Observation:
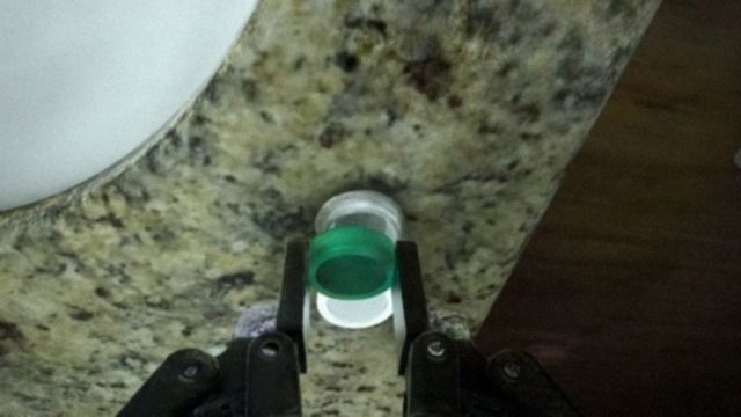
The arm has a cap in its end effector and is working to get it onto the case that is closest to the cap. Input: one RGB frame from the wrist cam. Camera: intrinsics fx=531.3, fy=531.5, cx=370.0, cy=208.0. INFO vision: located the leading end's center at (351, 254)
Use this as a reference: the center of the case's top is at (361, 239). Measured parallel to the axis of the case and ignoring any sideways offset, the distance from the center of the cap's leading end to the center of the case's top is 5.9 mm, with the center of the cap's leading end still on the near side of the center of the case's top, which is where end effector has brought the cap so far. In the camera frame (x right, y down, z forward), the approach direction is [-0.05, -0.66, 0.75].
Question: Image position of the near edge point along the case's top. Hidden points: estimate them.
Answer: (360, 209)
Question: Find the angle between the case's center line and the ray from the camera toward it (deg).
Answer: 45 degrees
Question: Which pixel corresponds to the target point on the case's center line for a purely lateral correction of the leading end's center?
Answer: (362, 251)
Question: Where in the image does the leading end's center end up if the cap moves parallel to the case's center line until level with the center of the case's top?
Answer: (350, 241)
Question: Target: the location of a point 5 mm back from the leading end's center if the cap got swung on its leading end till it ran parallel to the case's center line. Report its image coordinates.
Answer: (351, 265)
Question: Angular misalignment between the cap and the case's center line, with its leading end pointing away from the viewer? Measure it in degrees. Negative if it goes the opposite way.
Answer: -6
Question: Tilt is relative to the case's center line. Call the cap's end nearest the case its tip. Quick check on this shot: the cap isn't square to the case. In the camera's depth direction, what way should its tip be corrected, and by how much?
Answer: Away from the camera, 6°
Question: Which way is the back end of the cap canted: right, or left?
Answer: It's canted left.
